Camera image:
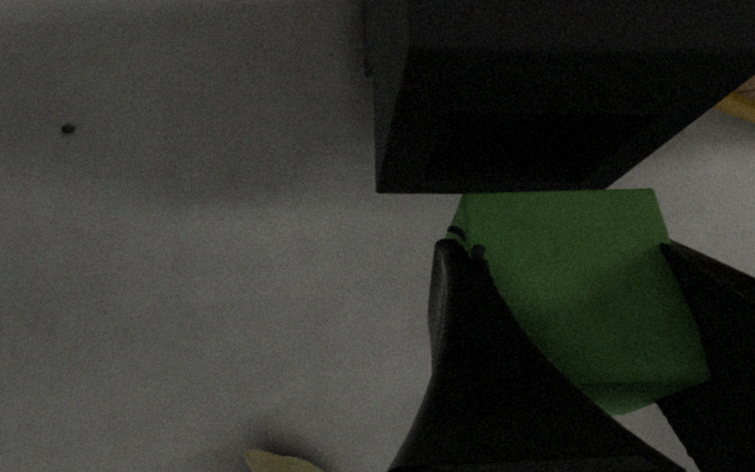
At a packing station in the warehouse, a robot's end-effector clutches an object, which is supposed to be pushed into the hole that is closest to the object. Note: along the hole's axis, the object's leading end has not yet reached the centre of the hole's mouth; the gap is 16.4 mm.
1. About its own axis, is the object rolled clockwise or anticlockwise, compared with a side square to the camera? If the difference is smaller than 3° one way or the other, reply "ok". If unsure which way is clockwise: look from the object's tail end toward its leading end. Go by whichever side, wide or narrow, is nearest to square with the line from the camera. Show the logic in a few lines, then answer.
Across its leading end, its midline runs from (444,231) to (617,225)
Square to the camera, that would run from (444,244) to (624,211)
So it's rolled about 21° clockwise
So: Clockwise

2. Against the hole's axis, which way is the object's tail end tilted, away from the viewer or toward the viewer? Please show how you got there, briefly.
Leading end at (531,228)
20 mm back along its center line: (553,326)
If it were straight, that would be at (542,330)
The difference has a component of 1.7 px toward the viewer
At about 0.57 px/mm, that's 1.7 / 0.57 = 3.0 mm
Its tail end leans asin(3.0 / 20) = 9° that way, so its leading end points away from the viewer
So: Toward

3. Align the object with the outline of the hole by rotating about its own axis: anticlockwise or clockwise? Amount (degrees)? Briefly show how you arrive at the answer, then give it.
Across its leading end, its midline runs from (444,231) to (617,225)
Matched to the hole, that would run from (444,232) to (617,225)
So it's rolled about 1° clockwise
So: 1° anticlockwise

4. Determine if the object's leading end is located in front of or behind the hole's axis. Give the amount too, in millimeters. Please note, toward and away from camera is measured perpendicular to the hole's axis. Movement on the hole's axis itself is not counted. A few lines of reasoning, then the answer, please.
Leading end at (531,228), hole at (524,152)
Gap along the axis ≈ 16.4 mm
Pushed straight in, it lands at (522,153)
Its miss has a component of 0.8 px away from the viewer
Scale that way ≈ 1.73 px/mm
Offset = 0.8 / 1.73 = 0.5 mm
So: 0.5 mm behind
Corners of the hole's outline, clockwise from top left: (449,112), (660,113), (581,182), (420,181)
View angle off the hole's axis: 69°
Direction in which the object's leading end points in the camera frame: [-0.04, -0.87, 0.49]
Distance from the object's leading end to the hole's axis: 0.6 mm
